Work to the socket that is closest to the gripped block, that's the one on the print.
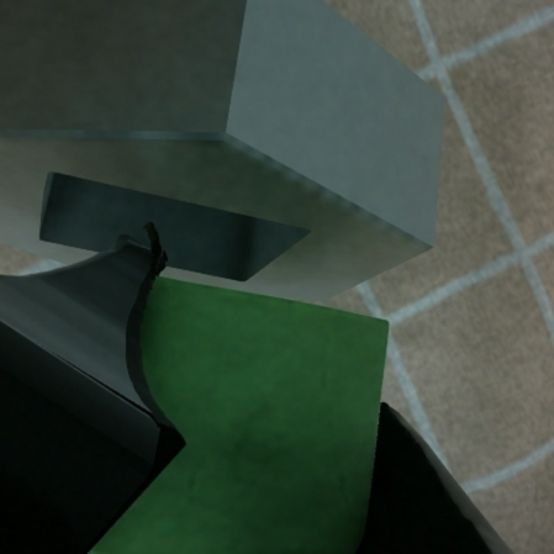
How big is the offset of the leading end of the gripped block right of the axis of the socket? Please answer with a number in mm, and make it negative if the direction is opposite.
+11.9
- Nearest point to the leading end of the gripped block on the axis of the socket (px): [150, 293]
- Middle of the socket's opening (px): [161, 235]
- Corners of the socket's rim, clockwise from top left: [44, 169], [314, 230], [244, 282], [38, 240]
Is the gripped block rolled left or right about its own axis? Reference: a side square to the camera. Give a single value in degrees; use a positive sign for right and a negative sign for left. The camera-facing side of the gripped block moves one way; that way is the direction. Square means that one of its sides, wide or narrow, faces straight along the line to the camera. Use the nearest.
+16
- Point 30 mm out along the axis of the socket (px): [125, 434]
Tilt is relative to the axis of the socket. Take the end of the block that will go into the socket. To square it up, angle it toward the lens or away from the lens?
Away from the lens
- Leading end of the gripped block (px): [230, 301]
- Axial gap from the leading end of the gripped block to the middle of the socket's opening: 9.2 mm
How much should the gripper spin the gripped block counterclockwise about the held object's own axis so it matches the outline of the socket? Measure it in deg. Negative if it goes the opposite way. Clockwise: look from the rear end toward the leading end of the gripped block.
+3
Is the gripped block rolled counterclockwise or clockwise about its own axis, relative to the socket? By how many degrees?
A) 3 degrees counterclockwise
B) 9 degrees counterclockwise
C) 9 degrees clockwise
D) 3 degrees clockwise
D
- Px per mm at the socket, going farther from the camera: 1.9
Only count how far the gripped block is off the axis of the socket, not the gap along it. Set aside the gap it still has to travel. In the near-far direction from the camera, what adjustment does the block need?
Move it farther from the camera.
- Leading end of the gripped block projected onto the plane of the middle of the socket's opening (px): [239, 242]
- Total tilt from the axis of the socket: 5 degrees
